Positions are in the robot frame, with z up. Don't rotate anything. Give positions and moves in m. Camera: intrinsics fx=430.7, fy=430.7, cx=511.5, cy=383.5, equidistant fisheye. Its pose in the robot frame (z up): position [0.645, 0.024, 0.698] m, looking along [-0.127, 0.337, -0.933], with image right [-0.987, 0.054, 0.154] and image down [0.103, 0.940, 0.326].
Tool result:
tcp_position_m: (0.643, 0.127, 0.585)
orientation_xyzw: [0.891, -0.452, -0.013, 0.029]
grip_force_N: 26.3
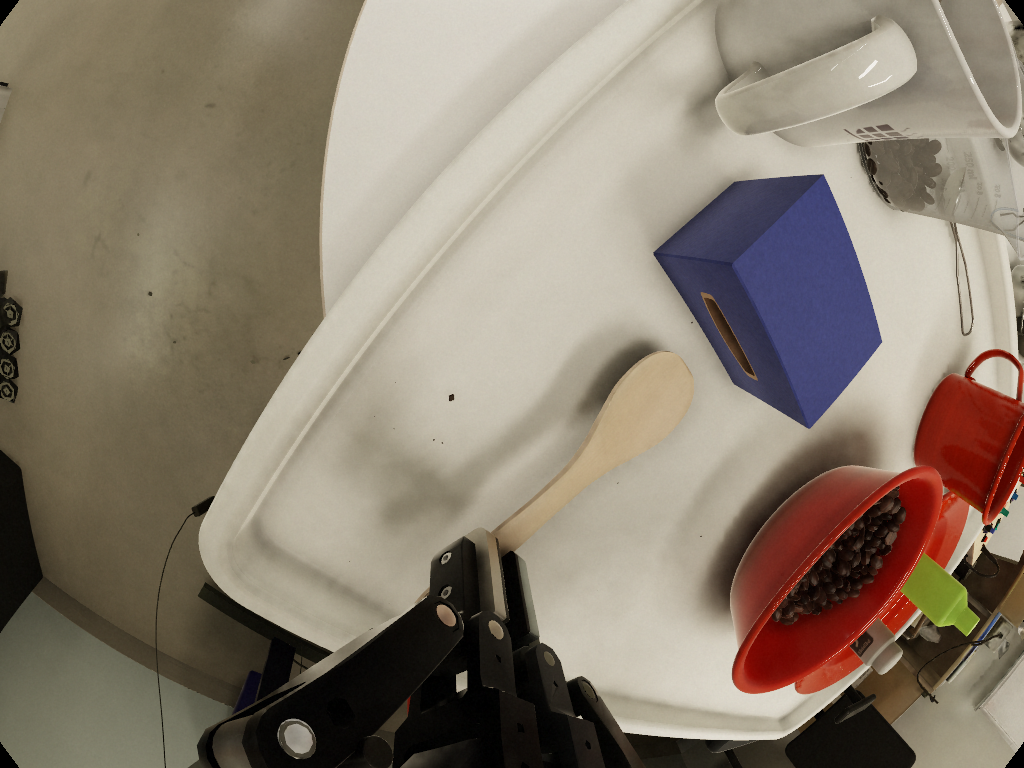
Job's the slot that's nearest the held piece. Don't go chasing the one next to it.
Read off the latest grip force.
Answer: 26.3 N
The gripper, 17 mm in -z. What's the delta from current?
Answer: (0.000, 0.000, -0.017)
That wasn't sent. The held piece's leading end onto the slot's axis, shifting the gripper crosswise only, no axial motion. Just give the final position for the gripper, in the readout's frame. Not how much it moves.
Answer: (0.642, 0.128, 0.590)
